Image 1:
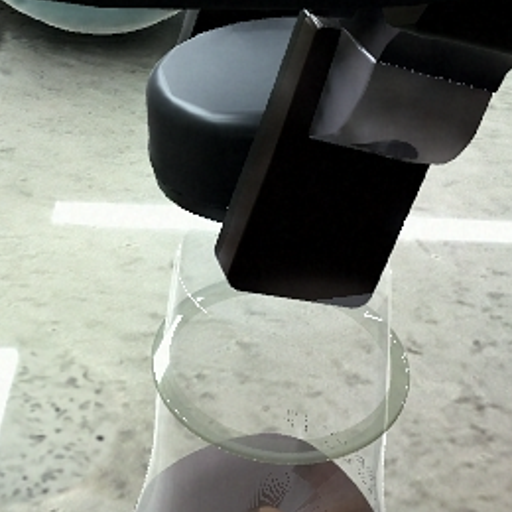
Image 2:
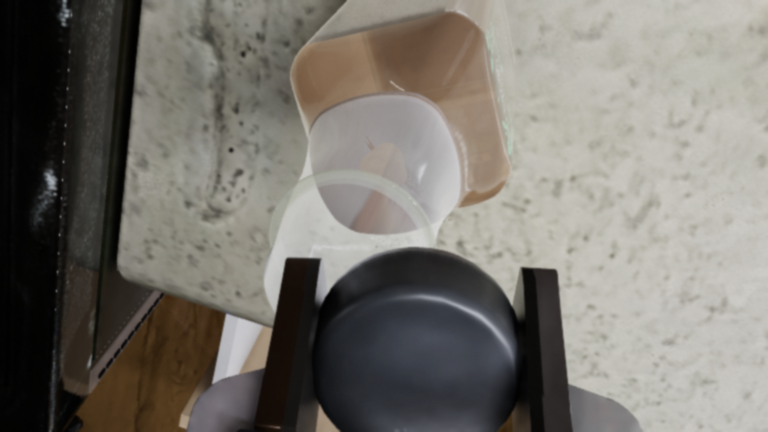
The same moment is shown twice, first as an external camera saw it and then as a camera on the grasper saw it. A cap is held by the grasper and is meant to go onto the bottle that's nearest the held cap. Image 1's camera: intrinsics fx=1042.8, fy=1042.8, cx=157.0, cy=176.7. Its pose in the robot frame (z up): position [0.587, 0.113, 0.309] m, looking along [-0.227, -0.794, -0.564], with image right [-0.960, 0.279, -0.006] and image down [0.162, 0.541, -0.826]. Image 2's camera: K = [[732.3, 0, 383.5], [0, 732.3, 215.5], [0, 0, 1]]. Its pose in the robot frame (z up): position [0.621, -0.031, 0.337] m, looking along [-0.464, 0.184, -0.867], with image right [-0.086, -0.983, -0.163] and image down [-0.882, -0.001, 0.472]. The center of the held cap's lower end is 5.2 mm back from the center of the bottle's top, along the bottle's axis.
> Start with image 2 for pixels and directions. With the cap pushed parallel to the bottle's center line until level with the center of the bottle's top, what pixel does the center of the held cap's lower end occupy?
(420, 319)

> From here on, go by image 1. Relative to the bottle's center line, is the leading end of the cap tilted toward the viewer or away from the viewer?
Toward

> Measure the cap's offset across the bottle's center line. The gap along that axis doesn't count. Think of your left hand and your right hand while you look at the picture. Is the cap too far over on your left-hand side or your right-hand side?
It's too far over on the left-hand side.

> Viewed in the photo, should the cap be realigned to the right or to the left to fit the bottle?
Right

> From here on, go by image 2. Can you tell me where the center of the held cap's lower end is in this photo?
(417, 334)

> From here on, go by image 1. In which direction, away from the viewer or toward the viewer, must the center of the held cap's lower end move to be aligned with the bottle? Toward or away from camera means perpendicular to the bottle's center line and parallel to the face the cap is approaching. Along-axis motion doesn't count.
Toward

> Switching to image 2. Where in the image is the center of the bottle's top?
(334, 291)

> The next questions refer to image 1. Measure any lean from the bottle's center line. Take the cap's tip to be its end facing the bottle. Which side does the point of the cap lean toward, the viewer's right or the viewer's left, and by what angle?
The viewer's right, 7.0°

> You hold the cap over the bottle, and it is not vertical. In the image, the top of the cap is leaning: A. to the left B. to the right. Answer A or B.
A

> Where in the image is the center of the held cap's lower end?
(280, 158)

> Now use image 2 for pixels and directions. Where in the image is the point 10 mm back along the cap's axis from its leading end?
(415, 363)

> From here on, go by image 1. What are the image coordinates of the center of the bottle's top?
(282, 261)

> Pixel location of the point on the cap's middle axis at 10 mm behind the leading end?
(276, 100)

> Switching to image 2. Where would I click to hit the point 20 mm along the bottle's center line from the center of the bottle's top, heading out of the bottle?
(310, 353)

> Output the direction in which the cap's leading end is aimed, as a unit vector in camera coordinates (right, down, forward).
[0.07, -0.39, 0.92]

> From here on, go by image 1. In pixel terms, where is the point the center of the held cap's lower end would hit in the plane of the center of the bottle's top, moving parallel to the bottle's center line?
(278, 186)

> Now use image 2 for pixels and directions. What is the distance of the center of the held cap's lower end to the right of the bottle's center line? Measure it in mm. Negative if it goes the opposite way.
19

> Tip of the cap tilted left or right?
Left

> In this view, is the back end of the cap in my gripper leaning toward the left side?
No
